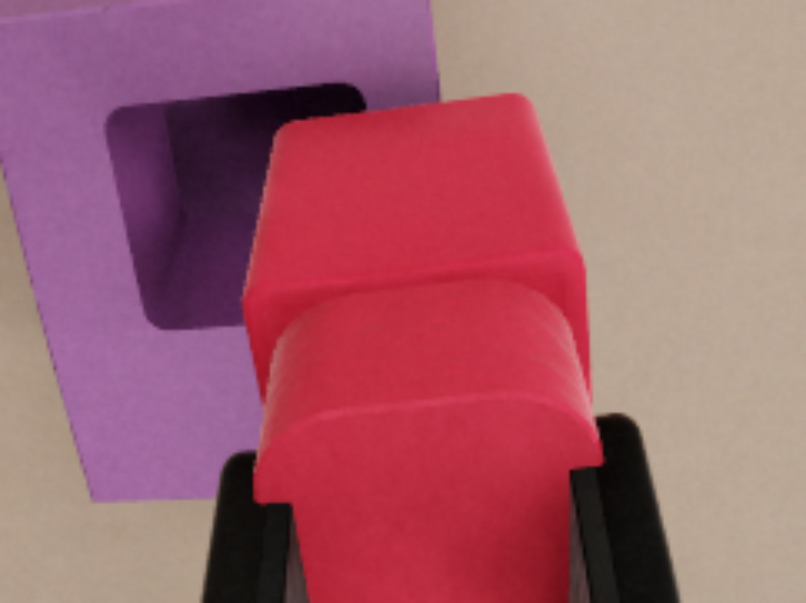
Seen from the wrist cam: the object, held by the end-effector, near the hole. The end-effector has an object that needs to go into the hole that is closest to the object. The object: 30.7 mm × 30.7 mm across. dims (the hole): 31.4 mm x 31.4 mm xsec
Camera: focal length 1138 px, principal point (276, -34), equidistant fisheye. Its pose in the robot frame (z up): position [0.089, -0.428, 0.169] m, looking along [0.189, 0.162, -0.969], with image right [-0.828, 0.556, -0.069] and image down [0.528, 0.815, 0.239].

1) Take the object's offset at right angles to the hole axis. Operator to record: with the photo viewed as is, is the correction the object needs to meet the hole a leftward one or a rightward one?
Leftward
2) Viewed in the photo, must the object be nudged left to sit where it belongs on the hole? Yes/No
Yes
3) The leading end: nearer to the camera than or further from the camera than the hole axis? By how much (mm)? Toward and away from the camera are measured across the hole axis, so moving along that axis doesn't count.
nearer, 0.7 mm
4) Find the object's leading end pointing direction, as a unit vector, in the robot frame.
[-0.01, 0.01, -1.00]
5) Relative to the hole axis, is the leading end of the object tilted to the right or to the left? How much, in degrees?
right, 1°
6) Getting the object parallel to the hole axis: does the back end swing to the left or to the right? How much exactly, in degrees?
right, 1°
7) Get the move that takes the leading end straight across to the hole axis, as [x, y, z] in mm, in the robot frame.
[16.9, -11.2, 0.0]
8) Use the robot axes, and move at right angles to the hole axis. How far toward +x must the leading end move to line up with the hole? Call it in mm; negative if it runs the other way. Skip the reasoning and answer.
16.9
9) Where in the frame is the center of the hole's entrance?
(249, 214)
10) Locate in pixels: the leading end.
(417, 224)
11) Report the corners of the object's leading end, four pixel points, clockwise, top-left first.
(270, 122), (533, 87), (552, 315), (309, 344)
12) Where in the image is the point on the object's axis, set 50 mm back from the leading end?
(432, 493)
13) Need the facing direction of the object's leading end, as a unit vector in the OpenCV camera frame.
[0.08, -0.23, 0.97]
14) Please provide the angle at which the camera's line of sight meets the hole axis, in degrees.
27°
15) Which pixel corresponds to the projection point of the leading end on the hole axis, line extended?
(248, 220)
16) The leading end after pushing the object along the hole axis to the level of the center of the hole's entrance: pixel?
(416, 217)
